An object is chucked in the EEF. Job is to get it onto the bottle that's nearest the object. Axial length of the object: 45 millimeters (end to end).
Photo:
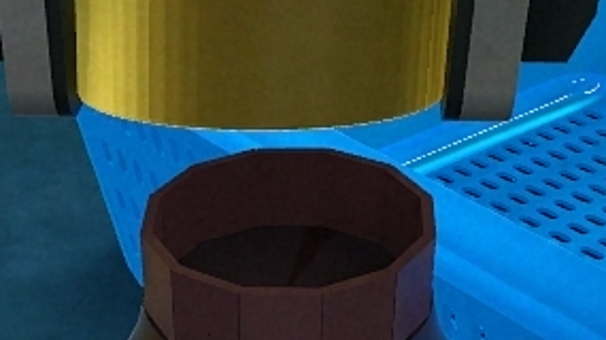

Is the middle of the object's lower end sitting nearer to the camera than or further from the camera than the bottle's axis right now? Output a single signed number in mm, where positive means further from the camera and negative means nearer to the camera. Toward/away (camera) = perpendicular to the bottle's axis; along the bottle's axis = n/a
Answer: 2
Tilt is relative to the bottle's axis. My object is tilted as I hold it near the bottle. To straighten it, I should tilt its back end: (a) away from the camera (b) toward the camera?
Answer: b
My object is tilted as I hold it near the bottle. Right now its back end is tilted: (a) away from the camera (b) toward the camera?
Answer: a
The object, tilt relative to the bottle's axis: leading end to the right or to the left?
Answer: left
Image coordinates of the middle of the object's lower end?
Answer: (257, 90)
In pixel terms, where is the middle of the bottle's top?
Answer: (287, 215)
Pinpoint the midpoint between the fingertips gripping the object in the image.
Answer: (259, 40)
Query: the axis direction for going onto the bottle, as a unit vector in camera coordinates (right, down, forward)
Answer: [0.10, 0.79, 0.60]
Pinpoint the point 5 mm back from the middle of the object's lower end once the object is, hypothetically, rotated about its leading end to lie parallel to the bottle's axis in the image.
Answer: (257, 48)
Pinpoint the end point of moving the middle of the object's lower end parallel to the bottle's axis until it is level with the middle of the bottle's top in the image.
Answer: (258, 206)
